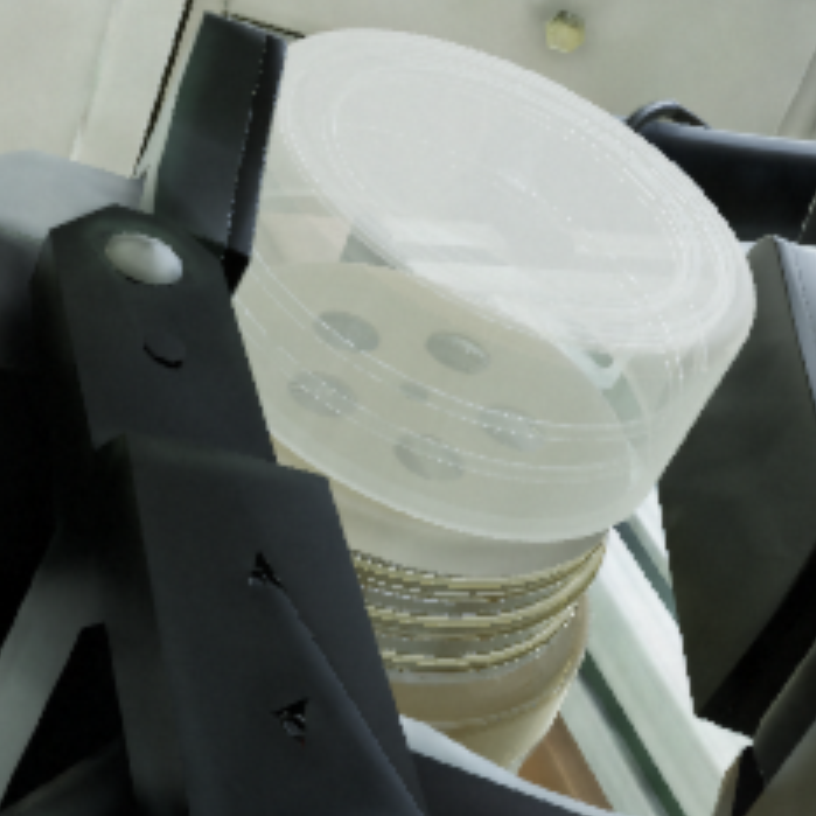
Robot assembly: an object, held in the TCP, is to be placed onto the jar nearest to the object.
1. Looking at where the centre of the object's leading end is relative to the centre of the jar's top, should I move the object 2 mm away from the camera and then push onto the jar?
Not yet. Tilt the object's back end 6° left, pivoting on its leading end. Then make that move, and push it straight on.

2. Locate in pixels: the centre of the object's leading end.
(420, 351)

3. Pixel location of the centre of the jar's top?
(415, 389)

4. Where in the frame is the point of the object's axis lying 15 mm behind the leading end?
(496, 209)

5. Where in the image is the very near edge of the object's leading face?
(364, 496)

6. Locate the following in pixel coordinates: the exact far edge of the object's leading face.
(465, 235)

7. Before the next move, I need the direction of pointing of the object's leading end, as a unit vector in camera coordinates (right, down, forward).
[-0.38, 0.79, 0.48]

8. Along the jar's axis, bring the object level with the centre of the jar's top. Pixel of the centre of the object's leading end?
(403, 395)

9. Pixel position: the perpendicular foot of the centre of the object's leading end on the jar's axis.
(431, 345)
